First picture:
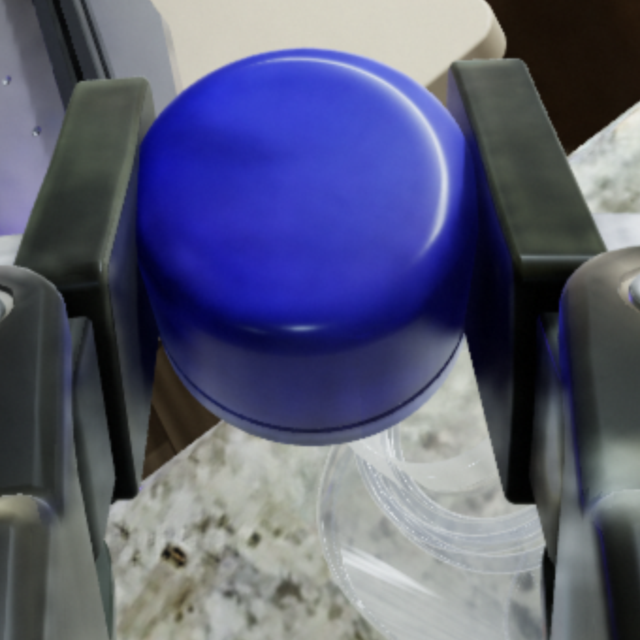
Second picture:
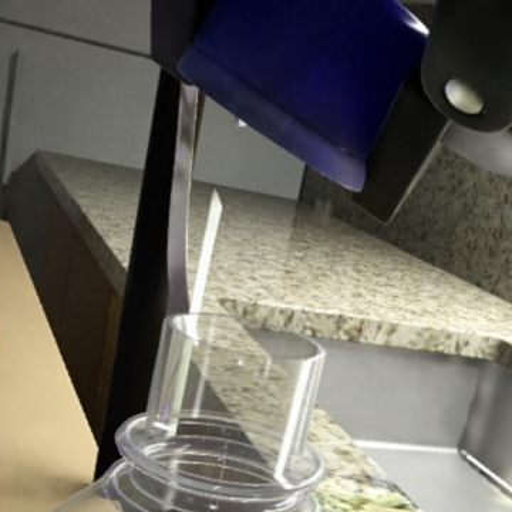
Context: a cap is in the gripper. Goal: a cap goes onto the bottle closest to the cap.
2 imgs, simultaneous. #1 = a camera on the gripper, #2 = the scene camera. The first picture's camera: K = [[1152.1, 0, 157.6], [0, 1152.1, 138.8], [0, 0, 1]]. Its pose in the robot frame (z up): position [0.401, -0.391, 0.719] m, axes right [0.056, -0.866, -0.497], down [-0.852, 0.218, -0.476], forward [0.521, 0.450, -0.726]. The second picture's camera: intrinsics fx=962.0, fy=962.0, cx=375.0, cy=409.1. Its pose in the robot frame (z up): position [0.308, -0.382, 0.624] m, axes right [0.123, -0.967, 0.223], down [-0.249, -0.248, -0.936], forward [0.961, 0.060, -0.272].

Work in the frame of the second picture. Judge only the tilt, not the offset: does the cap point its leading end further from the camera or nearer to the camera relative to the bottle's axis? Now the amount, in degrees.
further, 2.5°
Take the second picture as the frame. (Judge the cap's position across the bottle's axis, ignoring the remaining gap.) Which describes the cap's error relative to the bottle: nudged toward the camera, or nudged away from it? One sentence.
It's nudged toward the camera.
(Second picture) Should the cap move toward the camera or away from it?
away
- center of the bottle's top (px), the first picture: [424, 372]
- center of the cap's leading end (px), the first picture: [309, 297]
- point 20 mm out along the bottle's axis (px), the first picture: [363, 311]
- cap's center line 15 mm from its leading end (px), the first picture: [302, 222]
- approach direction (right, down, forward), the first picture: [0.50, 0.48, 0.73]
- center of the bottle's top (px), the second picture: [245, 335]
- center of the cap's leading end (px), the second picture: [270, 131]
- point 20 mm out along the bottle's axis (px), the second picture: [270, 206]
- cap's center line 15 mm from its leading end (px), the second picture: [327, 38]
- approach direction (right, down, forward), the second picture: [-0.22, 0.94, 0.27]
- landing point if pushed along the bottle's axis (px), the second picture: [231, 335]
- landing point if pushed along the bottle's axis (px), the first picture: [413, 394]
